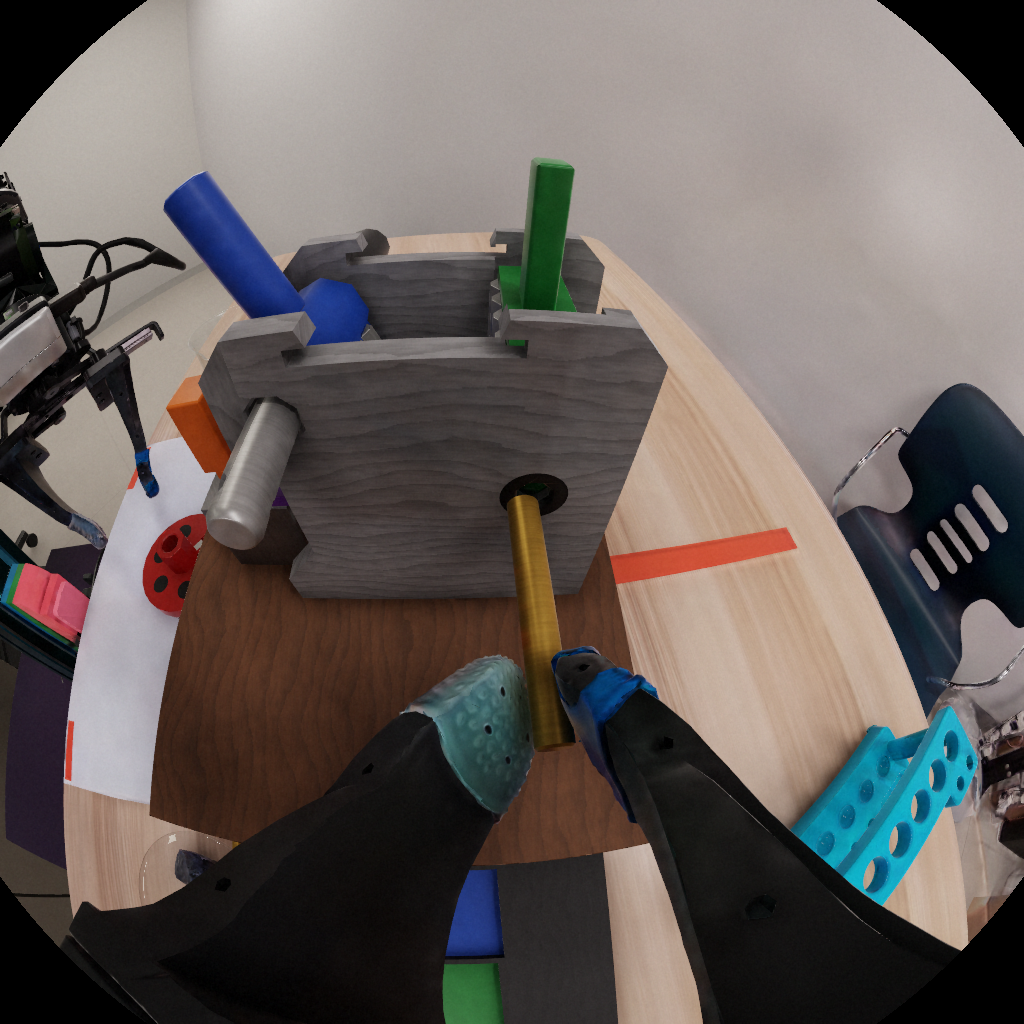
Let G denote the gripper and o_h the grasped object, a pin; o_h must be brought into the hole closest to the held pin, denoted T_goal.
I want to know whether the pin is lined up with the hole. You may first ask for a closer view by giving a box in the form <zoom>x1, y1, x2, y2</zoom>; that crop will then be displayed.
<zoom>430, 470, 620, 660</zoom>
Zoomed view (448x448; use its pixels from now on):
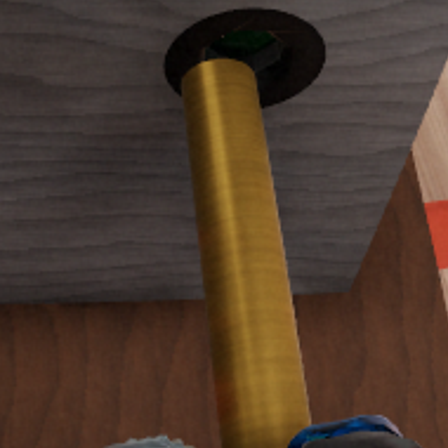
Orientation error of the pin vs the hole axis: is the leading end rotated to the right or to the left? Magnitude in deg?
2 deg left
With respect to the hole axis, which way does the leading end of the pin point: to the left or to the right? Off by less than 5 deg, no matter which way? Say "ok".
ok
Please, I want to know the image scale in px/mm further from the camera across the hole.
5.6
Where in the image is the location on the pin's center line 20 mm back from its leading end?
x=240, y=241
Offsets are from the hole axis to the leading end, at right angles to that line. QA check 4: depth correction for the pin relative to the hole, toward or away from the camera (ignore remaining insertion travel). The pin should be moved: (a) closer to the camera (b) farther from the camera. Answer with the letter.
b
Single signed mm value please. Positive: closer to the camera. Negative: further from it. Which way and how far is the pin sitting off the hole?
1.8
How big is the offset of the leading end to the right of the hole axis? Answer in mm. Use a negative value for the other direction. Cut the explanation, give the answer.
-3.2
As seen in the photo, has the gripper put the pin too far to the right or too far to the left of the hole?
It has put it too far to the left.
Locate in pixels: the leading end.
x=217, y=78
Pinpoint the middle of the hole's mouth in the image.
x=245, y=61
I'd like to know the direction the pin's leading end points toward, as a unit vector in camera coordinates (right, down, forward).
[-0.09, -0.79, 0.61]
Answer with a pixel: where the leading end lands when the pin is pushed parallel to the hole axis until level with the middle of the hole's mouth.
x=215, y=53
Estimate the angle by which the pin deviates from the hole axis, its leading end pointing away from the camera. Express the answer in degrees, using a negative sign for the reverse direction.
1
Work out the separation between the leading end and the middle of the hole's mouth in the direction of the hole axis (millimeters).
3.4
